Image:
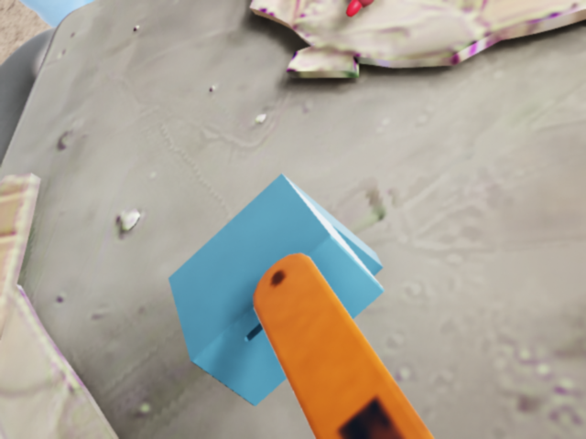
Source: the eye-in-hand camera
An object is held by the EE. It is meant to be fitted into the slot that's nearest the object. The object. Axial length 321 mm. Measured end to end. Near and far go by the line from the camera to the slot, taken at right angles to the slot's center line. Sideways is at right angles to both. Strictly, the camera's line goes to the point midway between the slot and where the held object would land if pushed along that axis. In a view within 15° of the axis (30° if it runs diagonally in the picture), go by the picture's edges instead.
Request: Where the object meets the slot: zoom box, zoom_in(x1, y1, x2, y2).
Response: zoom_in(160, 129, 470, 439)
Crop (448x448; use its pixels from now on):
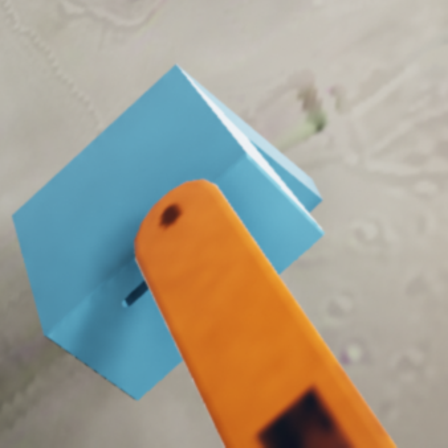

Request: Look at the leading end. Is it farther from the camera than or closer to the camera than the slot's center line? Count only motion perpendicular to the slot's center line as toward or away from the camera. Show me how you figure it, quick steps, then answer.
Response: Leading end at (162, 199), slot at (161, 270)
Gap along the axis ≈ 1.6 mm
Pushed straight in, it lands at (159, 193)
Its miss has a component of 69.2 px closer to the camera
Scale that way ≈ 5.67 px/mm
Offset = 69.2 / 5.67 = 12.2 mm
=> Closer

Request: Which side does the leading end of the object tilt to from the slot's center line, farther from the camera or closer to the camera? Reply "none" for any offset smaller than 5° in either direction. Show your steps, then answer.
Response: Leading end at (162, 199)
30 mm back along its center line: (238, 333)
If it were straight, that would be at (237, 331)
The difference has a component of 2.9 px farther from the camera
At about 6.69 px/mm, that's 2.9 / 6.69 = 0.4 mm
Its tail end leans asin(0.4 / 30) = 1° that way, so its leading end points closer to the camera
=> none

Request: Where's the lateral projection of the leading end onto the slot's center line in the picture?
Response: (164, 276)
